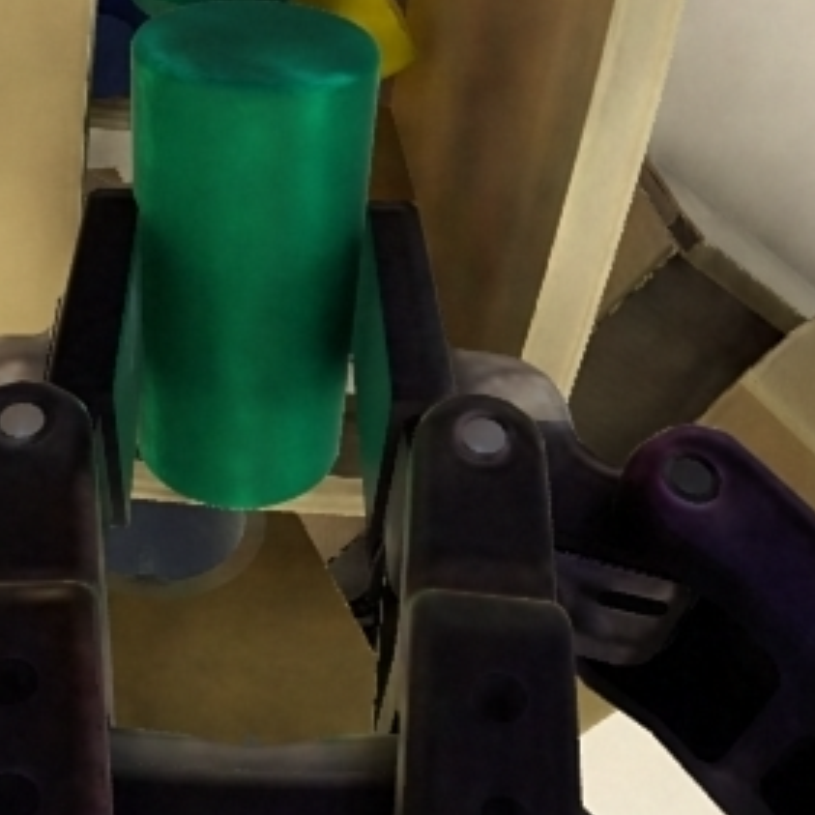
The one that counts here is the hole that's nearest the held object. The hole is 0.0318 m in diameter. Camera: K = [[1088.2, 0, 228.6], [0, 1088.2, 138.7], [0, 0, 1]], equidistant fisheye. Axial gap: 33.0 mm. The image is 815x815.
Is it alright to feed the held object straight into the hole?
Not yet. Swing the held object's rear end 5° right, pivoting on its leading end. Shift the held object 11.4 mm left and 15.7 mm farther from the camera. Then push it straight in.
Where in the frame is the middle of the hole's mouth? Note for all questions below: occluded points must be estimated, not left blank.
(154, 511)
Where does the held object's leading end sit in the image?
(237, 440)
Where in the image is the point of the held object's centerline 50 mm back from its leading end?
(250, 117)
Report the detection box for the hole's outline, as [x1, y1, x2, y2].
[63, 448, 245, 581]
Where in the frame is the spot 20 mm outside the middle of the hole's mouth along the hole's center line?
(162, 425)
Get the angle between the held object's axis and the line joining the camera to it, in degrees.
48°
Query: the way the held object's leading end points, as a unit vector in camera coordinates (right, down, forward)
[-0.03, 0.90, 0.44]
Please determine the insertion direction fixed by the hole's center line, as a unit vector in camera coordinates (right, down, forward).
[-0.11, 0.89, 0.45]
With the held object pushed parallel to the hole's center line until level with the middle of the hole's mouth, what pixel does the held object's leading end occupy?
(214, 587)
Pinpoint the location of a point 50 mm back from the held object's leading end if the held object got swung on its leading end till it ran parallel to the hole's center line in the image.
(285, 121)
